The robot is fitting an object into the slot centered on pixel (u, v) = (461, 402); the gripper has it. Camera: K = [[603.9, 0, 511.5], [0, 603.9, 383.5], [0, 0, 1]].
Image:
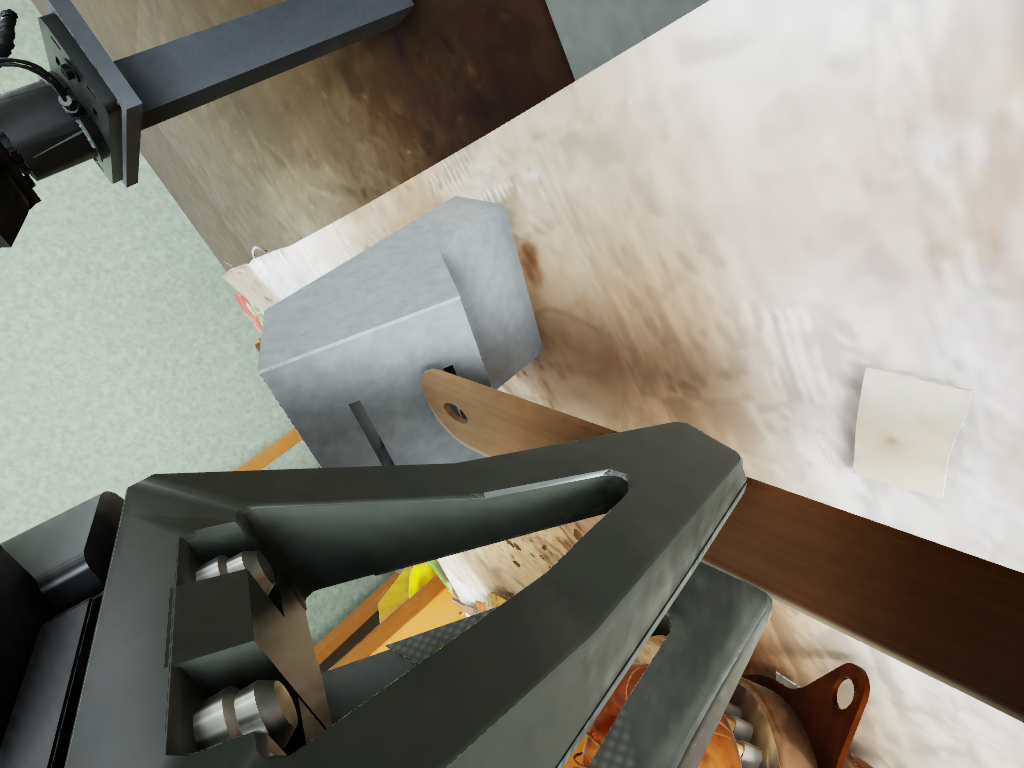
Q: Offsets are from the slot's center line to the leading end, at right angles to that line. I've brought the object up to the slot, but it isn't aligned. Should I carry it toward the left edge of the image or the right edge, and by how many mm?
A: The right edge, 8 mm
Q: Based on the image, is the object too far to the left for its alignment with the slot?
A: Yes
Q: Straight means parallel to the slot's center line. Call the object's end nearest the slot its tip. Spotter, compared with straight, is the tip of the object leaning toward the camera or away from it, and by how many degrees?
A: Away from the camera, 12°
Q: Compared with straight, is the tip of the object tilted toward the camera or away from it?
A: The tip is tilted 12° away from the camera.
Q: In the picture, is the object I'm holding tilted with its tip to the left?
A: Yes
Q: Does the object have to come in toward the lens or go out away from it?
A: out
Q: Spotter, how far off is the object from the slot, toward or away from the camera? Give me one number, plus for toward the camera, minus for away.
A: +6 mm
